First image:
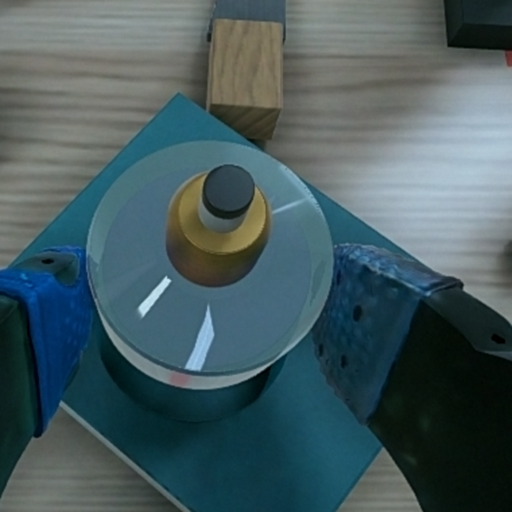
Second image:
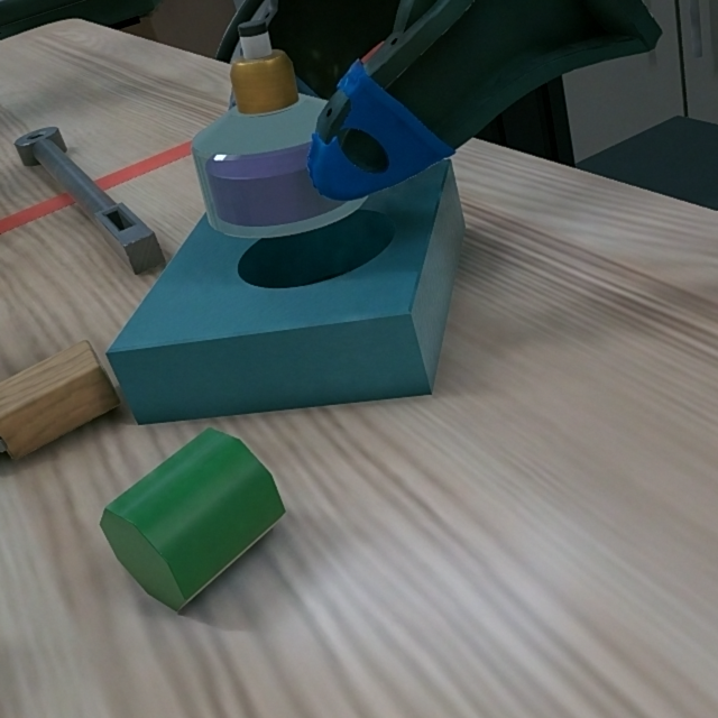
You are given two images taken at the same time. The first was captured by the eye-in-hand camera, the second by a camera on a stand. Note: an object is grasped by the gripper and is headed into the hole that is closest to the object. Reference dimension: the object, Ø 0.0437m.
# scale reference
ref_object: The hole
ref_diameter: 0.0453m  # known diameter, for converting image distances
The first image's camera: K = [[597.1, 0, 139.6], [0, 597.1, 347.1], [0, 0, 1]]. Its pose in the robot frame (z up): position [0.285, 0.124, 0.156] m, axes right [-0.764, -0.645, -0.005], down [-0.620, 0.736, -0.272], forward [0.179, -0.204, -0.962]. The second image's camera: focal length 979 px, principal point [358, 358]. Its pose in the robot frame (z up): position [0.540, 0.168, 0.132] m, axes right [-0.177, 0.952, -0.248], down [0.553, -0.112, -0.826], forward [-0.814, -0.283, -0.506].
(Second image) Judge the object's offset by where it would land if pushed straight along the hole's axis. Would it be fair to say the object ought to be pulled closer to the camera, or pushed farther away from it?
pushed
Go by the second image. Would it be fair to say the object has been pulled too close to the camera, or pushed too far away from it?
pulled
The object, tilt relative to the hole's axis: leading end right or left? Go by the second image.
Left
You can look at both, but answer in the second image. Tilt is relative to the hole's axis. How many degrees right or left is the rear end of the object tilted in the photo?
5.5° right.
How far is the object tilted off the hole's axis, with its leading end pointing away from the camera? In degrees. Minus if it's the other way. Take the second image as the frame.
-1.4
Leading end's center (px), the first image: [199, 286]
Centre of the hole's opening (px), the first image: [192, 323]
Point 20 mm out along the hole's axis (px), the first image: [200, 292]
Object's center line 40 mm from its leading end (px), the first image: [222, 211]
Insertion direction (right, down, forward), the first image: [0.00, 0.27, 0.96]
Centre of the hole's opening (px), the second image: [315, 246]
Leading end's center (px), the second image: [289, 206]
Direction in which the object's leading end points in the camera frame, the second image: [0.16, 0.86, 0.48]
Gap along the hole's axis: 13.8 mm
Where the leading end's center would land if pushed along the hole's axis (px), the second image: [303, 251]
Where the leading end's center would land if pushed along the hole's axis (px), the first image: [194, 308]
